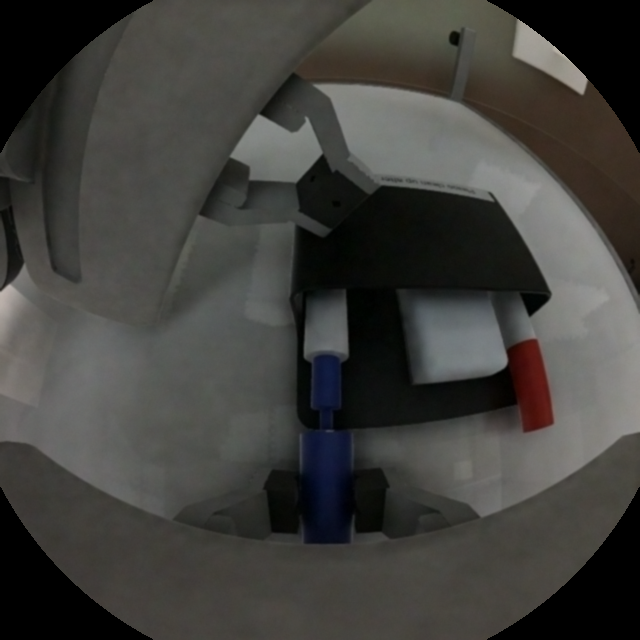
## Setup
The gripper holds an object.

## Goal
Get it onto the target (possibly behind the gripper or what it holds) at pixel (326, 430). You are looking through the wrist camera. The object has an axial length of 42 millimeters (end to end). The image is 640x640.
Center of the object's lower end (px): (326, 434)
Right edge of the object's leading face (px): (352, 433)
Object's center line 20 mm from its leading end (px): (327, 488)
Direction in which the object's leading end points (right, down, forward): [0.00, -0.84, 0.54]
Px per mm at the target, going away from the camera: 0.1
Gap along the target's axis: 1.6 mm
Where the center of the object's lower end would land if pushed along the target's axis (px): (326, 430)
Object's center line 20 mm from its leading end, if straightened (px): (327, 487)
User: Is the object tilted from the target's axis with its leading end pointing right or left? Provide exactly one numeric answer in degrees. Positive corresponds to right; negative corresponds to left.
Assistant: 0.0
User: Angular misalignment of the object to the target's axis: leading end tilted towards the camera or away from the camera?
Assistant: Away
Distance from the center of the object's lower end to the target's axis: 0.3 mm
